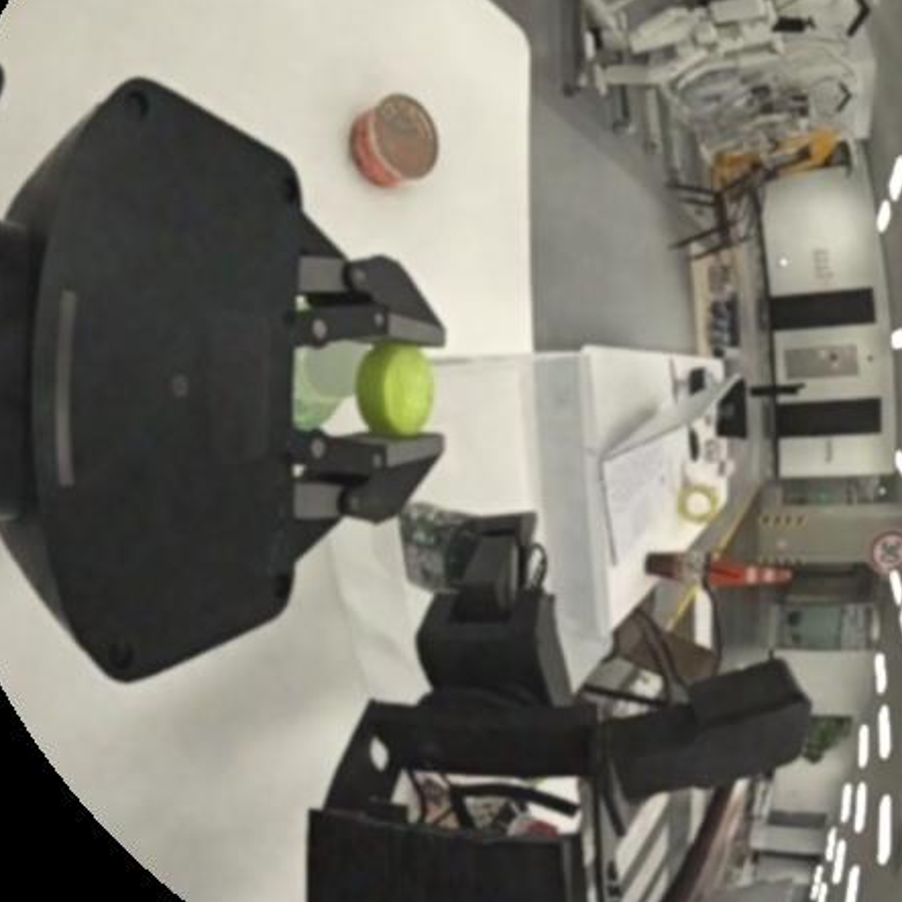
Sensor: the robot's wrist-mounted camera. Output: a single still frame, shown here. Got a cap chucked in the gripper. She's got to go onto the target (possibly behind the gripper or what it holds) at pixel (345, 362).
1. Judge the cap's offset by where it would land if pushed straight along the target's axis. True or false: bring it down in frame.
False

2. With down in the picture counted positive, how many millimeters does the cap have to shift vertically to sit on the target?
-10.2 mm

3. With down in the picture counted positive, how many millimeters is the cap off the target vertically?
10.2 mm

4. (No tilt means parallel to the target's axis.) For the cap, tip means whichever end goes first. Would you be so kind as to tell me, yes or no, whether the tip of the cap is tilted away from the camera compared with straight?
No

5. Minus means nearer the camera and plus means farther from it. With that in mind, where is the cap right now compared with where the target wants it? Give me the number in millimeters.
-2.6 mm
